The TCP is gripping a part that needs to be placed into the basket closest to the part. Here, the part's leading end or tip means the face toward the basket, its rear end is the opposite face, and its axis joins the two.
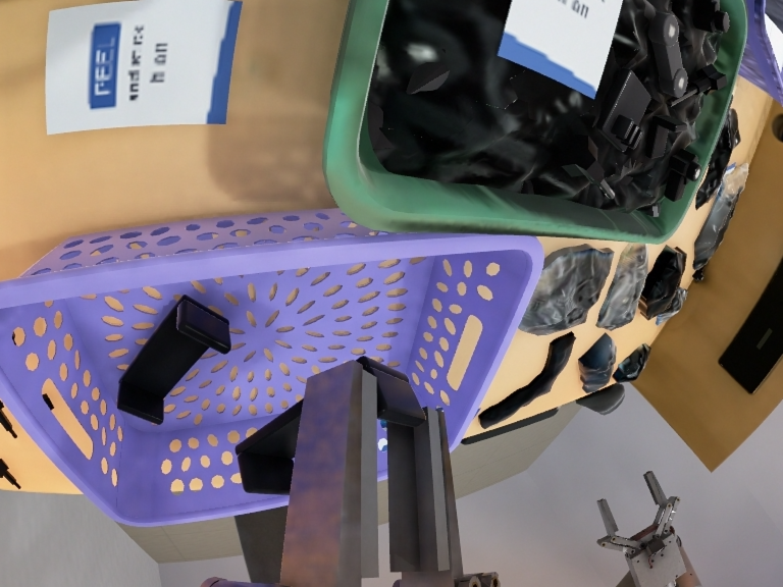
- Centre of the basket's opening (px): (283, 430)
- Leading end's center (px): (315, 413)
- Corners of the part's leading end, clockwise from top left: (232, 446), (362, 352), (407, 373), (283, 454)
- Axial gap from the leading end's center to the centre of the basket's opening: 0.77 cm
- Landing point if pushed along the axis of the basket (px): (310, 399)

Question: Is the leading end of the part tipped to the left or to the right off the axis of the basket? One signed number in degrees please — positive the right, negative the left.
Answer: 1.8

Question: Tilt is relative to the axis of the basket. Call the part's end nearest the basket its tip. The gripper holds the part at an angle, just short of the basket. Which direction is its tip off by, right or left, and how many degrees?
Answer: Right, 1.8 degrees

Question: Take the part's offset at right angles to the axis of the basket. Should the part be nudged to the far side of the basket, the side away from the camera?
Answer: Yes

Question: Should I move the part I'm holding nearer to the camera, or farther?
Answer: I should move it farther.

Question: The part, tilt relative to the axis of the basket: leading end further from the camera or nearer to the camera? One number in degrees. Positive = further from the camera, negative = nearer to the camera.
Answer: -7.9
